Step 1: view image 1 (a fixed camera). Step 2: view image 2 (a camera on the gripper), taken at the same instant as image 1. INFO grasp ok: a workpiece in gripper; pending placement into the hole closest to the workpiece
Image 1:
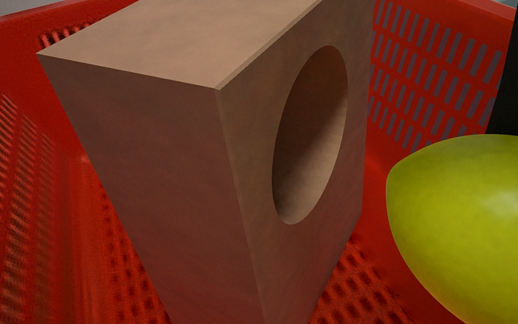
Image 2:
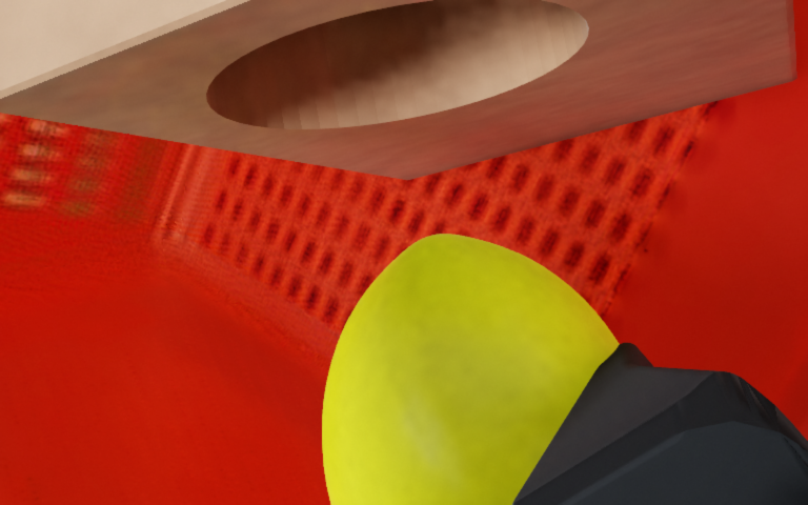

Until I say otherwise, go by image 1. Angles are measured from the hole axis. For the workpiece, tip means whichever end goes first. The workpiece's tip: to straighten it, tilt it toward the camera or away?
Away, by 10°.
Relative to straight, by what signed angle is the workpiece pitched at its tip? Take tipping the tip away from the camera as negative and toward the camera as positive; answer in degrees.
+10°
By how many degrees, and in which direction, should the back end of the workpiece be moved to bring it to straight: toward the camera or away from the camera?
10°, toward the camera
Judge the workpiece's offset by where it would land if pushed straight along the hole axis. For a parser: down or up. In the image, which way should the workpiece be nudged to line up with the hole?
up
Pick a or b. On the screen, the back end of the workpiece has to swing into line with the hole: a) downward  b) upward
b
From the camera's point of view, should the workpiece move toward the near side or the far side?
Toward the near side.
